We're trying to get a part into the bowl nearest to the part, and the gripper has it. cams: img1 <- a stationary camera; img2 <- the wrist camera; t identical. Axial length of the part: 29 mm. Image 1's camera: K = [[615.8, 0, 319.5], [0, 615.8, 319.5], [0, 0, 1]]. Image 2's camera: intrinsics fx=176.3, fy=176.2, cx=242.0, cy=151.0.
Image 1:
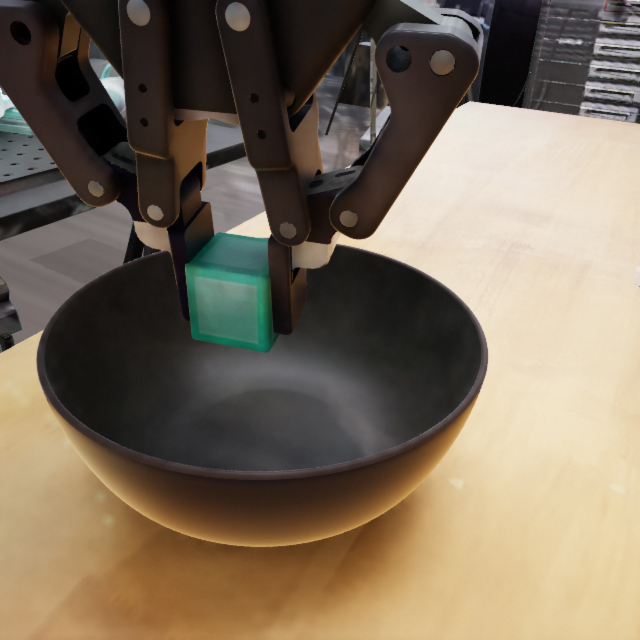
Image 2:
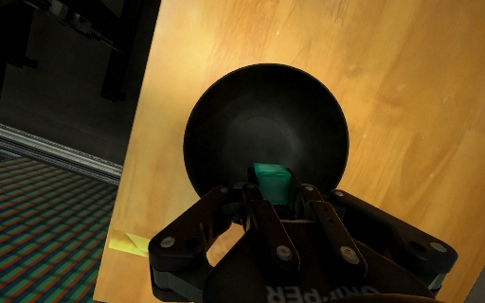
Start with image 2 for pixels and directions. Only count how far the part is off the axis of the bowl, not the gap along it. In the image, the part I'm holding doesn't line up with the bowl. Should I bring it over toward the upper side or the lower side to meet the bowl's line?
upper

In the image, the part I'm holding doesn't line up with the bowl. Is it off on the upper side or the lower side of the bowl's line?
lower

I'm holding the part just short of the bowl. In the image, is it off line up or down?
down

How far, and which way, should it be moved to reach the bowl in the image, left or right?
3 mm right

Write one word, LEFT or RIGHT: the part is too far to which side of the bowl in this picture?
LEFT

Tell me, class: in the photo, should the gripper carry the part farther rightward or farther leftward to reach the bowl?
It should carry it farther rightward.

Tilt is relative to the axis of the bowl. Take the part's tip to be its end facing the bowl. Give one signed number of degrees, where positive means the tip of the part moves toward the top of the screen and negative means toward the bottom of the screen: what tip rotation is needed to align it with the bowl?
-2.3

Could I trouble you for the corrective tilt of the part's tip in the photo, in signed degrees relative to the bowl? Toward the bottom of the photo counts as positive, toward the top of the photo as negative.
+2.3°

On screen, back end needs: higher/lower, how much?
Higher, 2.3°
